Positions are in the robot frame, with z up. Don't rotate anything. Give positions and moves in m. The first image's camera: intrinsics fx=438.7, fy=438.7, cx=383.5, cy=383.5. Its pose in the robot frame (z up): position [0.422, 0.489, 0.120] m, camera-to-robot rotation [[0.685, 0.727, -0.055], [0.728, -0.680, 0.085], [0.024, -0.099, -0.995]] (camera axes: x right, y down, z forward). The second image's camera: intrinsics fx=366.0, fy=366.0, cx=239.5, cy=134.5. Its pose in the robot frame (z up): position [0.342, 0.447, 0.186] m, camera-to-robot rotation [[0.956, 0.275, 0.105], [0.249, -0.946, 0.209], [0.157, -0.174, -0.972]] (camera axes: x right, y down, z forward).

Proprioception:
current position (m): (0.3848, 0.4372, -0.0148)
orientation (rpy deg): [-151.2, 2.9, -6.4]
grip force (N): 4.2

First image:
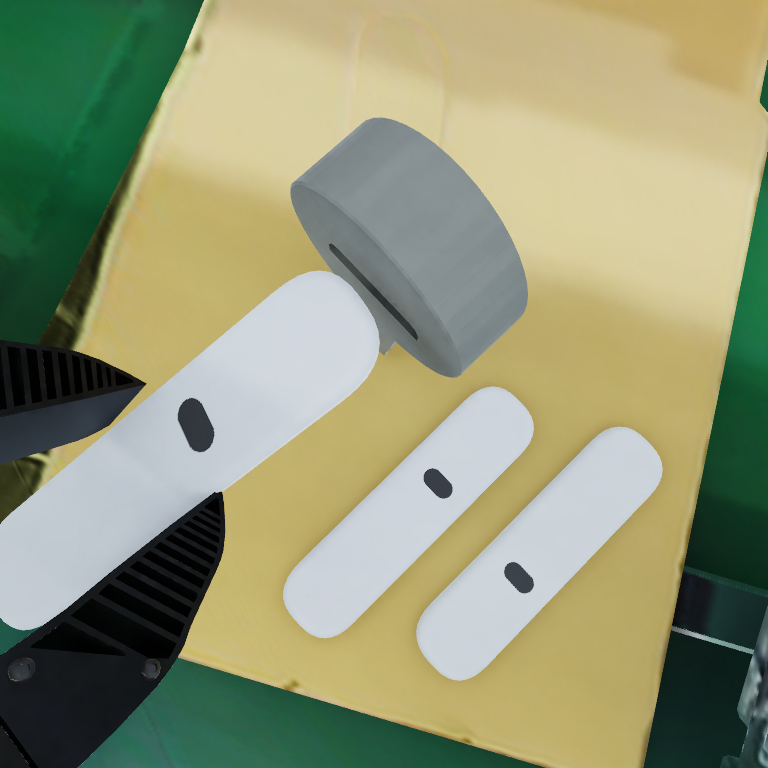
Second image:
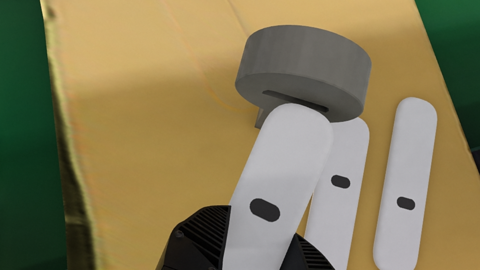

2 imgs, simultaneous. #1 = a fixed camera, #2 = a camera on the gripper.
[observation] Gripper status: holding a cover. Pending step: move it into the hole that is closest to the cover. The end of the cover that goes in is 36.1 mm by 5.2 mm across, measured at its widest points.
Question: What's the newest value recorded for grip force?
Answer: 4.2 N
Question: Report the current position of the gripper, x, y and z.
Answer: (0.3848, 0.4372, -0.0148)
